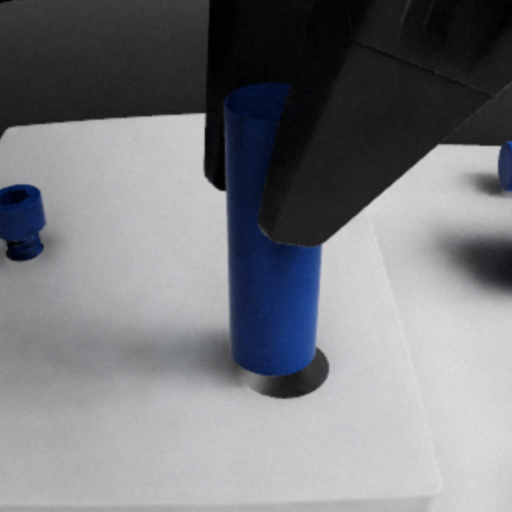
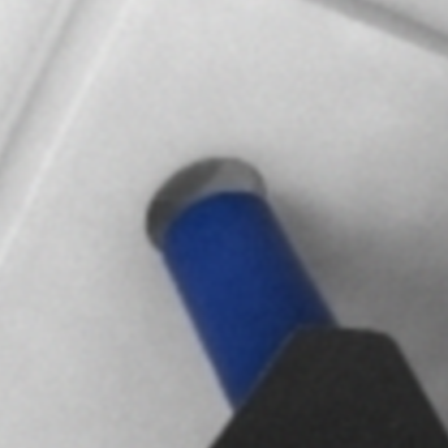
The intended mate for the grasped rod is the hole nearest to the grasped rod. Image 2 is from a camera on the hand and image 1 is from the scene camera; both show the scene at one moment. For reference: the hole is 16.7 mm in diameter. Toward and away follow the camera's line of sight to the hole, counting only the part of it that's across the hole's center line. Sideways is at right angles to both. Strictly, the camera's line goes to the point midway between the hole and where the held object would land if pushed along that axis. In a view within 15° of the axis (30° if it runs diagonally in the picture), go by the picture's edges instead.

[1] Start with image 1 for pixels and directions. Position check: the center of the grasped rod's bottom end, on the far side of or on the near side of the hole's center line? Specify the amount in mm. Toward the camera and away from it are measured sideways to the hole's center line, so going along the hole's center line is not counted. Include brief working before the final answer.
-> Image 1: leading end at (272, 350), hole at (283, 366)
Image 2: leading end at (218, 236), hole at (207, 211)
Let g be the gap along the axis, d the offset away from image 1's camera, and s the offset to the right in image 1
s ≈ -2.1 mm
In image 1 it looks 3.0 mm out along the axis: 0.74 g + 0.67 d + 0.01 s = 3.0
In image 2 it looks -0.4 mm across the axis (right is positive): -0.84 d - 0.55 s = -0.4
Solving: g = 2.4 mm, d = 1.9 mm
=> 1.9 mm to the far side

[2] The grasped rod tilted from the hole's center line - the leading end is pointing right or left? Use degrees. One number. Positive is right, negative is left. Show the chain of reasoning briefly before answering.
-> Leading end at (272, 350)
30 mm back along its center line: (275, 207)
If it were straight, that would be at (272, 211)
The difference has a component of 2.6 px right
At about 6.11 px/mm, that's 2.6 / 6.11 = 0.4 mm
Its back end leans asin(0.4 / 30) = 1° that way, so its leading end points left
=> -1

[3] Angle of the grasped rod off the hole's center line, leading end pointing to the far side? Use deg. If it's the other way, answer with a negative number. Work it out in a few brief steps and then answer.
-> If it were straight, the grasped rod would be seen about 49° from end-on
It's seen about 51° from end-on
Its back end leans 51 - 49 = 2° to the far side, so its leading end points to the near side
=> -2

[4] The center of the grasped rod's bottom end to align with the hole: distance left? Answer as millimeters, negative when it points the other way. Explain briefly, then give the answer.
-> Leading end at (272, 350), hole at (283, 366)
Gap along the axis ≈ 2.3 mm
Pushed straight in, it lands at (272, 359)
Its miss has a component of 11.2 px left
Scale that way ≈ 5.31 px/mm
Offset = 11.2 / 5.31 = 2.1 mm
=> -2.1
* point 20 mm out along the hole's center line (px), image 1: (285, 279)
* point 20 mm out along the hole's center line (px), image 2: (267, 310)
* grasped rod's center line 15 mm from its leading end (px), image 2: (258, 313)
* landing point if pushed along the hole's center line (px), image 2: (212, 225)

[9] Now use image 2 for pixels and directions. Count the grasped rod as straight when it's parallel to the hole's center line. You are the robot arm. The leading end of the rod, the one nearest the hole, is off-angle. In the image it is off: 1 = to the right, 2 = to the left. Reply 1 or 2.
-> 1
